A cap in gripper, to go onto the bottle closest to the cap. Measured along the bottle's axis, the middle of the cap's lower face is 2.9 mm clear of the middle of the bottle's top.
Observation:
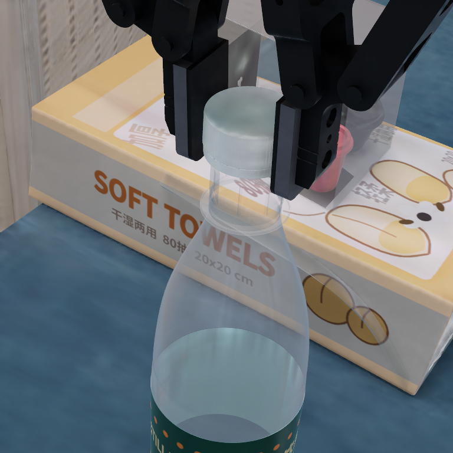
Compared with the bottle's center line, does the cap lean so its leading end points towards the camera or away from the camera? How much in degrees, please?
1° away
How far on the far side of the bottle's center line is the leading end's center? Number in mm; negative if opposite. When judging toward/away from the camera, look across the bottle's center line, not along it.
+2.4
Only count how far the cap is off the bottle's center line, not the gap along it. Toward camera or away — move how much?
2.4 mm toward the camera.
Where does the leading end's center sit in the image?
x=248, y=152
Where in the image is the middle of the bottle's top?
x=249, y=163
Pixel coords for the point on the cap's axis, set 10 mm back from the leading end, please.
x=250, y=127
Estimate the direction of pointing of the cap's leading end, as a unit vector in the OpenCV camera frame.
[-0.05, 0.77, 0.63]
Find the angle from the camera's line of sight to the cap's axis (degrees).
55
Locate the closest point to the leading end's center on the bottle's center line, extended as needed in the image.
x=249, y=156
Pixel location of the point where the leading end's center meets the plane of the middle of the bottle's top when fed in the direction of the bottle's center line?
x=248, y=159
